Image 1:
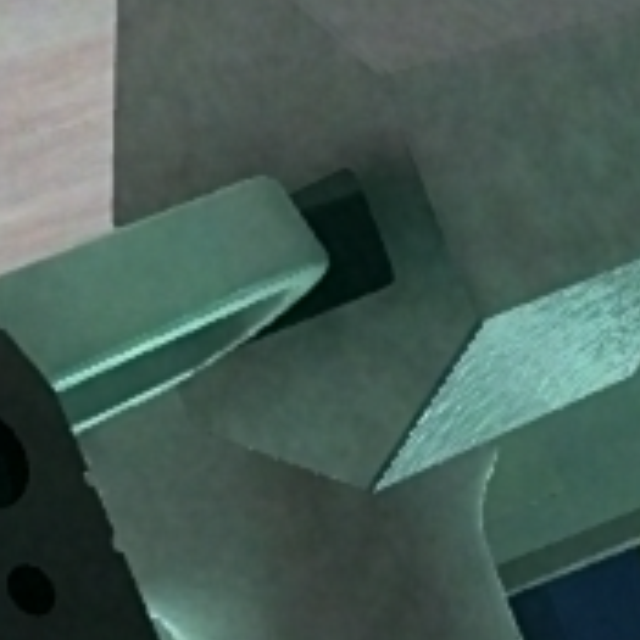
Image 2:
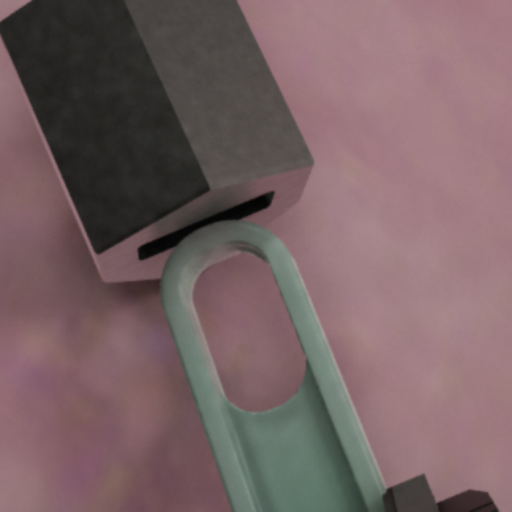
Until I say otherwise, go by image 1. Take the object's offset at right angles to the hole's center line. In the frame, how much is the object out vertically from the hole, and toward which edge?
0.7 mm, toward the top edge
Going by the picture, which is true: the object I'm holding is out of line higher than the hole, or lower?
higher
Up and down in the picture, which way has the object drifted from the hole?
Up
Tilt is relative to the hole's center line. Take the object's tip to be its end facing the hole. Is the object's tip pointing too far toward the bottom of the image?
No
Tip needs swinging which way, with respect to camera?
Toward the camera.
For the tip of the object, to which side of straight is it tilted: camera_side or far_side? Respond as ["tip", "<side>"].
["tip", "far_side"]
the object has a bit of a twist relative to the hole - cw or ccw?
ccw
